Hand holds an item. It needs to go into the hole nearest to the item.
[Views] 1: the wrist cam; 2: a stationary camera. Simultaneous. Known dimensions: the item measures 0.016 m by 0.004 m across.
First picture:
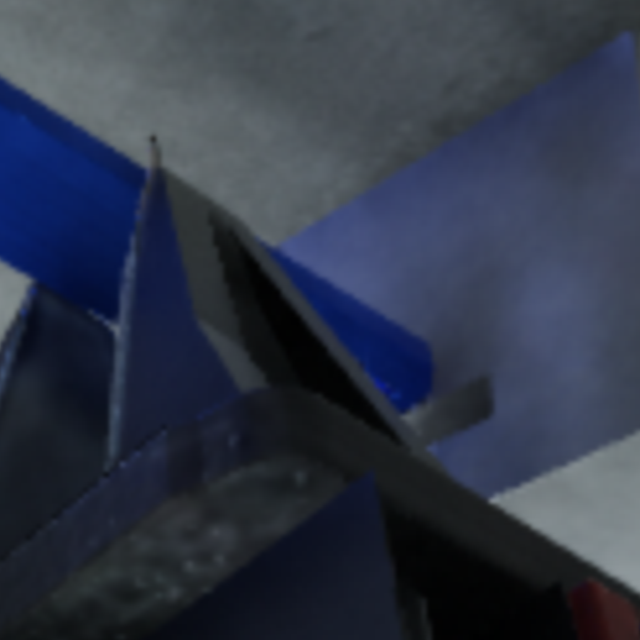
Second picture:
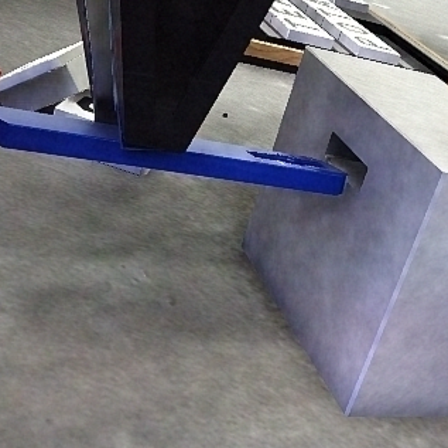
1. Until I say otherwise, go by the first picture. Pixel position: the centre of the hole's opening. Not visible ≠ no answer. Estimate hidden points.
(431,423)

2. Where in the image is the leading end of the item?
(397,403)

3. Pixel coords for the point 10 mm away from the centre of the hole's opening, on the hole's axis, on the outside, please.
(370,389)

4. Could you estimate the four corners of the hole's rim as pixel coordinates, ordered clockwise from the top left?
(374,429), (490,371), (493,416), (374,472)

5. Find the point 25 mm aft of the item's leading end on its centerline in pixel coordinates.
(236,311)

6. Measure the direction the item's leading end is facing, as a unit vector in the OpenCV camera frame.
[0.69, 0.48, 0.54]

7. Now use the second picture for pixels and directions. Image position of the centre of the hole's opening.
(345,161)

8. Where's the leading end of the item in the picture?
(335,177)

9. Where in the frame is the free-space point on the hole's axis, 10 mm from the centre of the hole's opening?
(301,154)

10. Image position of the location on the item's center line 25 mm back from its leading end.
(217,159)

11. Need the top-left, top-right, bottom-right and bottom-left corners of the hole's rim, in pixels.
(332,130), (368,167), (358,194), (324,155)

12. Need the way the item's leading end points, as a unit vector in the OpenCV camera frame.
[0.86, 0.10, 0.50]

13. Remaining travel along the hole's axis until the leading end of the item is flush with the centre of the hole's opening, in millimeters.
3 mm

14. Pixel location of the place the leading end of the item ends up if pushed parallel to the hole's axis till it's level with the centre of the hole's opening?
(346,179)

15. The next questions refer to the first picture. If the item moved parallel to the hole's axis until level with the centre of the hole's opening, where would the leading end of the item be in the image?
(413,412)

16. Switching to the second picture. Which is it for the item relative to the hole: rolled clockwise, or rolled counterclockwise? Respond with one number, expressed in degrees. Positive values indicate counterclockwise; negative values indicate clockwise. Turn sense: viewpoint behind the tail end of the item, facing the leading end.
12.1

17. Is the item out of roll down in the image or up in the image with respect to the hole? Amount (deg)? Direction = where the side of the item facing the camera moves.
12.1° up

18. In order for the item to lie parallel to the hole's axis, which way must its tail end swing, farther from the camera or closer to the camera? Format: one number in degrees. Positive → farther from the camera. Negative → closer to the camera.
-0.6

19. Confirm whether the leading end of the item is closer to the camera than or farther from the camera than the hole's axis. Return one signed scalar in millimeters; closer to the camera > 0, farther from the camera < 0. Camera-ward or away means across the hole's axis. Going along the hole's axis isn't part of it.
2

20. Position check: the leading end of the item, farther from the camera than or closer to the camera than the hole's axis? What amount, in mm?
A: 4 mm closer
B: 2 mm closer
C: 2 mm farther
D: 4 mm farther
B

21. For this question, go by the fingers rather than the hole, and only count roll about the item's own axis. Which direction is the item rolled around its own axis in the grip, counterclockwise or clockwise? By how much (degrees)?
1.8° clockwise

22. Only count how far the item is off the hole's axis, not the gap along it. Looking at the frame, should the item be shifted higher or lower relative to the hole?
Higher

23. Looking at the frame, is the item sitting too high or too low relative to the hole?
Too low

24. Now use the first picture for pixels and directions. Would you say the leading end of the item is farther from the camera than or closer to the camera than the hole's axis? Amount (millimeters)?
4 mm farther
